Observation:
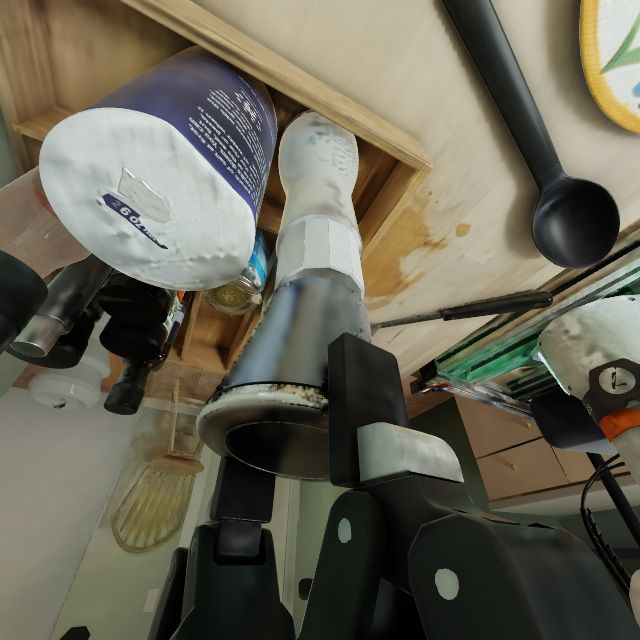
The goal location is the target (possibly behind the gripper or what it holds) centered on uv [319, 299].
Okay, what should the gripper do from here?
Tilt the held object's rear end 6.6° to the right and 4.2° away from the viewer, pivoting on its leading end. Shift the held object 1.1 mm to the right and 6.4 mm toward the viewer. Then guide it straight on.
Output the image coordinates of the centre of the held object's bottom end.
(317, 317)
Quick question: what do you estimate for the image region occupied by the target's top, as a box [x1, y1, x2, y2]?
[275, 265, 363, 327]
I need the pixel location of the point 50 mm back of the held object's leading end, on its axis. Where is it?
(300, 419)
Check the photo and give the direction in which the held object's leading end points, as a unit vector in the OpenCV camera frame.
[0.11, -0.71, 0.69]
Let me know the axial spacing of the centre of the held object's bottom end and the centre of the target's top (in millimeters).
5.3 mm
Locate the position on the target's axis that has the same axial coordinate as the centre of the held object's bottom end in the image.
(319, 308)
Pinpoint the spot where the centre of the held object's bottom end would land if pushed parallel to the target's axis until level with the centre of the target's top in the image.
(317, 309)
